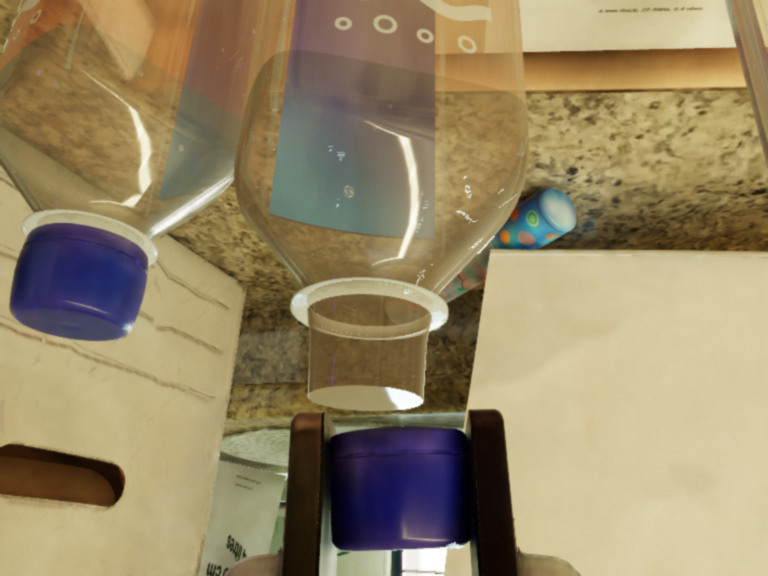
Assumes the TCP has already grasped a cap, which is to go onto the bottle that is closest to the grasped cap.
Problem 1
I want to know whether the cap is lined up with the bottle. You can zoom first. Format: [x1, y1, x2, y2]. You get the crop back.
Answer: [220, 260, 520, 560]
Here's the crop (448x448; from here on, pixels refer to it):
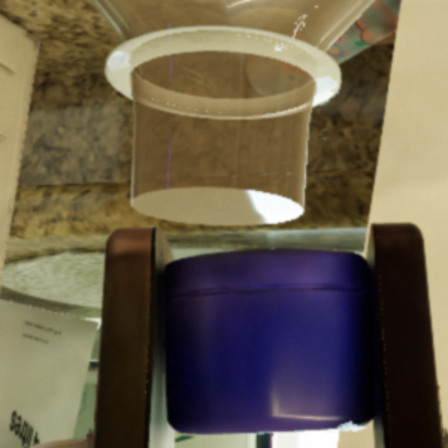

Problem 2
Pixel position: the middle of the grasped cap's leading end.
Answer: [264, 263]

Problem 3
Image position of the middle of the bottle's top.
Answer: [216, 208]

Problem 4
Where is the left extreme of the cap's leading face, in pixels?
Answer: [160, 267]

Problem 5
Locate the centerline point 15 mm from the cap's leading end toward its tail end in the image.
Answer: [269, 375]

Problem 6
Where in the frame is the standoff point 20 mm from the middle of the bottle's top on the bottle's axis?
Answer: [209, 367]

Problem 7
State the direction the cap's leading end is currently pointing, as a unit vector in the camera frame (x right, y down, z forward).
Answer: [-0.04, -0.93, 0.36]

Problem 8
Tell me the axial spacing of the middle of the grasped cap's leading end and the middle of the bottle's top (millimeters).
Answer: 5

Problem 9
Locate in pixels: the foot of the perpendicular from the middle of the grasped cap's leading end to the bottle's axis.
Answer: [214, 247]

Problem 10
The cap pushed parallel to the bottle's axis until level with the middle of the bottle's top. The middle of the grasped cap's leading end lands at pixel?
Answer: [265, 227]

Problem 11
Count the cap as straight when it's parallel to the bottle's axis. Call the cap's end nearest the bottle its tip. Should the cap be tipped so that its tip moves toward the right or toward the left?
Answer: Its tip should move toward the right.

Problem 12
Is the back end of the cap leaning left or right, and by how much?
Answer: Right, 4.2°

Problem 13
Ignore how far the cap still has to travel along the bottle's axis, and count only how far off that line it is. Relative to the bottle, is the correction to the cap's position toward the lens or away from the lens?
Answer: Toward the lens

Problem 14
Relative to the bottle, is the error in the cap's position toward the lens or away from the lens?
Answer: Away from the lens

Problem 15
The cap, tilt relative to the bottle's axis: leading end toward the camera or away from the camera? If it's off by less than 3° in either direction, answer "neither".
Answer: neither

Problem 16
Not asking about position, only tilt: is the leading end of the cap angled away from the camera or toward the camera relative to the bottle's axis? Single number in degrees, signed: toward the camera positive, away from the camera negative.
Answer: 1.7
